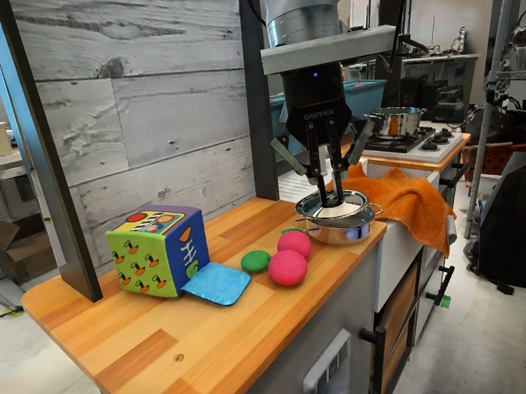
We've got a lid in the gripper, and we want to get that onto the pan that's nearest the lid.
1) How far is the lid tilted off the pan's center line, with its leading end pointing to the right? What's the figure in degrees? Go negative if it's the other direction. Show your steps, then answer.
Leading end at x=331, y=204
10 mm back along its center line: x=330, y=198
If it were straight, that would be at x=331, y=198
The difference has a component of 0.9 px to the left
At about 0.76 px/mm, that's 0.9 / 0.76 = 1.2 mm
Its top leans asin(1.2 / 10) = 7° that way, so its leading end points to the right
So: 7
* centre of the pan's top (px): x=338, y=211
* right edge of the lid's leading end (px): x=369, y=201
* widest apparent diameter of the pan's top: 72 px
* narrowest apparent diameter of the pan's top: 29 px
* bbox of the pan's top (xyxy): [303, 198, 375, 227]
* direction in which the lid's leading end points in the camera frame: [0.19, 0.92, 0.35]
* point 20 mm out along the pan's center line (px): x=338, y=198
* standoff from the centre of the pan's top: 17.9 mm
